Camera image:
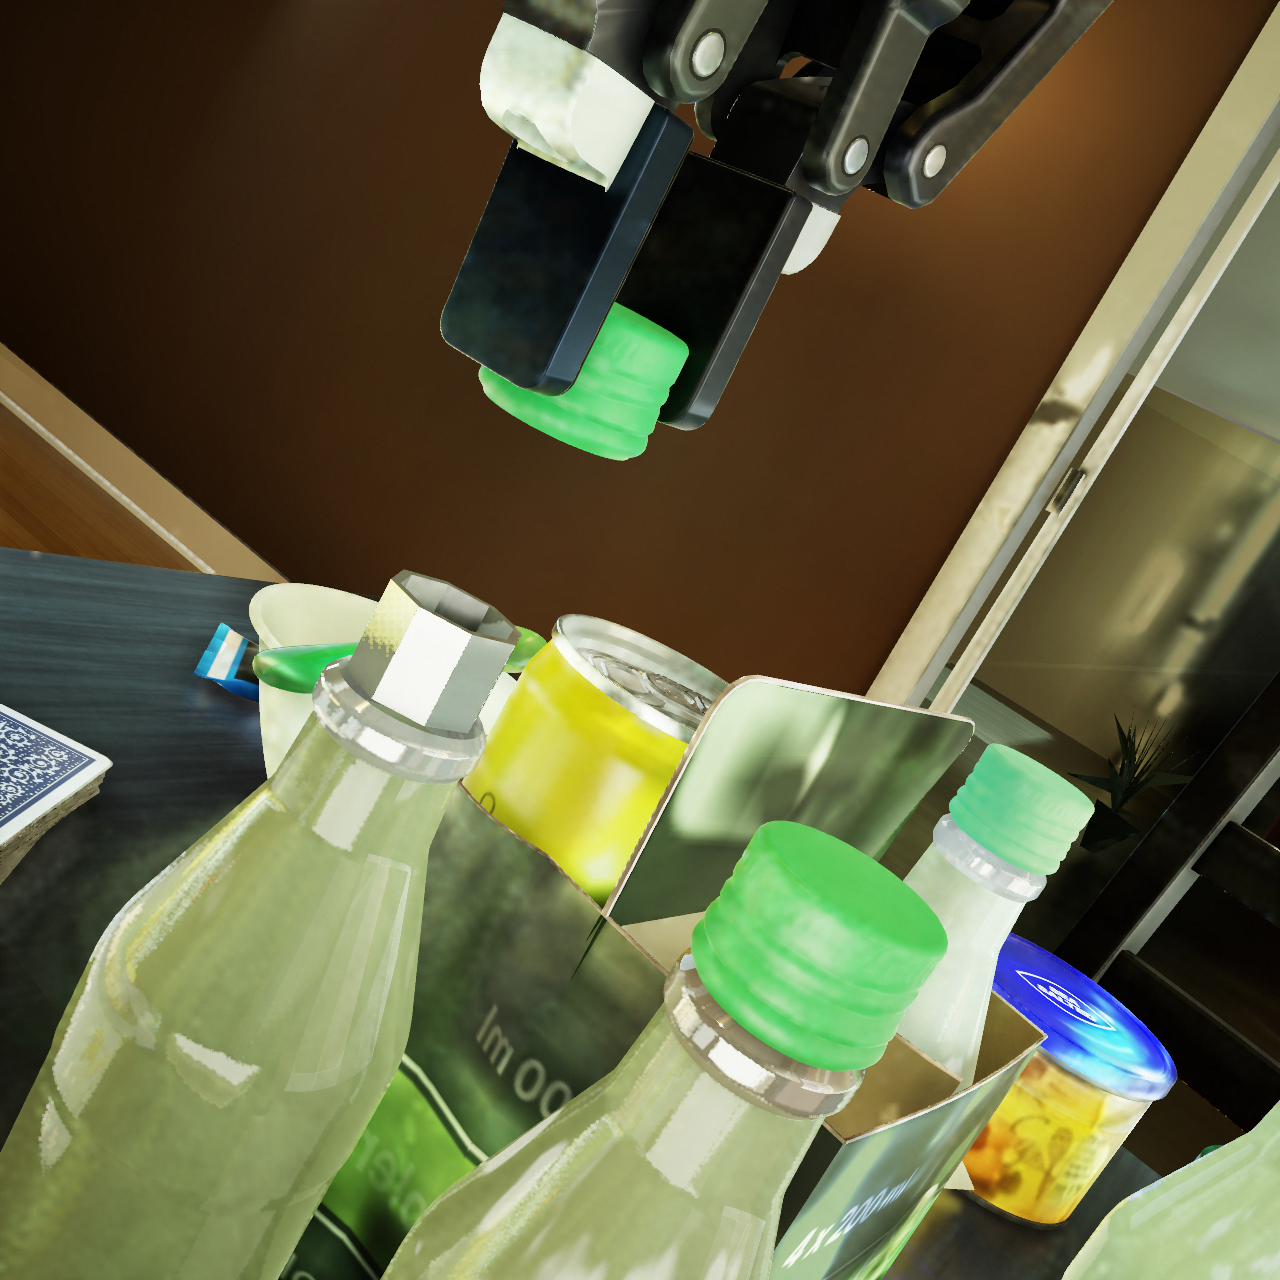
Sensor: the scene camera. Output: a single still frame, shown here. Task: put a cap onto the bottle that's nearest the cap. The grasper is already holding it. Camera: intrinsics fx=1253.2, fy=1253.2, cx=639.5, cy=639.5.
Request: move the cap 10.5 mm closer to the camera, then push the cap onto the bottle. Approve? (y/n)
No. Swing the cap's top 3° right and 4° farther from the camera, pivoting on its lower end. Then make that move, and guide it straight on.
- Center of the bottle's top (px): [458, 606]
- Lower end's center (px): [556, 423]
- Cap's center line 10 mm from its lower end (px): [586, 359]
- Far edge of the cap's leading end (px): [562, 410]
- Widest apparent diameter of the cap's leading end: 178 px
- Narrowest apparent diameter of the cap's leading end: 30 px
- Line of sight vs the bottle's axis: 75°
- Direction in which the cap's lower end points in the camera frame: [-0.44, 0.85, 0.29]
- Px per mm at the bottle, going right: 7.2
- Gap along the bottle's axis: 28.1 mm
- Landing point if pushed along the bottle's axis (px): [469, 591]
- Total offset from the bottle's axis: 10.5 mm
